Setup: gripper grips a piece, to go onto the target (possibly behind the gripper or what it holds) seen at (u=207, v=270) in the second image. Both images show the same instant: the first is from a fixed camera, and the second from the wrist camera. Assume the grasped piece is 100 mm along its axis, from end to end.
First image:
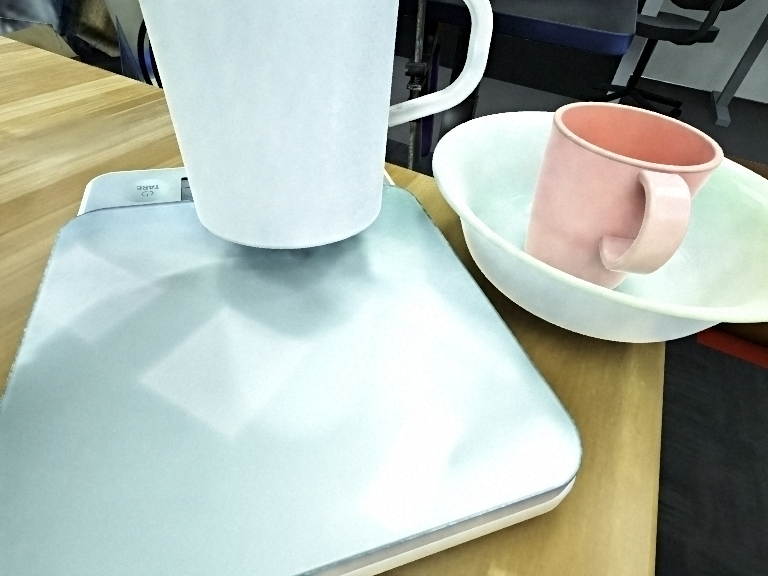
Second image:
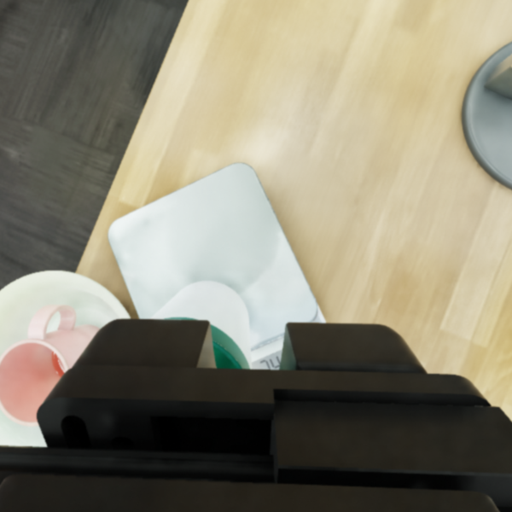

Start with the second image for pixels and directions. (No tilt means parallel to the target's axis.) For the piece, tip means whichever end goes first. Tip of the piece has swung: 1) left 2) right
1
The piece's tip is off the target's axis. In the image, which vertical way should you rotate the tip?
Down
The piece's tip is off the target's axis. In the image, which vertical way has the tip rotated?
Up
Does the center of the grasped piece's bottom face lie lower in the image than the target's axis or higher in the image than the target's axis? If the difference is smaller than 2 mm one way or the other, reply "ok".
lower
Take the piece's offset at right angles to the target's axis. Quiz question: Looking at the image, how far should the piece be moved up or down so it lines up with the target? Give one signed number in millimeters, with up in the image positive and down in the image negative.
+38 mm
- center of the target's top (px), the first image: (278, 311)
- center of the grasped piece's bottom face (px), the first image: (292, 207)
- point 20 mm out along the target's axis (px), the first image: (273, 264)
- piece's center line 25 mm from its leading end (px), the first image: (286, 139)
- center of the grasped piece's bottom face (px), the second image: (208, 320)
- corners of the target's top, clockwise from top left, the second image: (101, 225), (248, 155), (325, 319), (166, 387)
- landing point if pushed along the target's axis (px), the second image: (212, 315)
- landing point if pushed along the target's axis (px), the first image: (294, 241)
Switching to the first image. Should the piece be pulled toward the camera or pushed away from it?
pulled
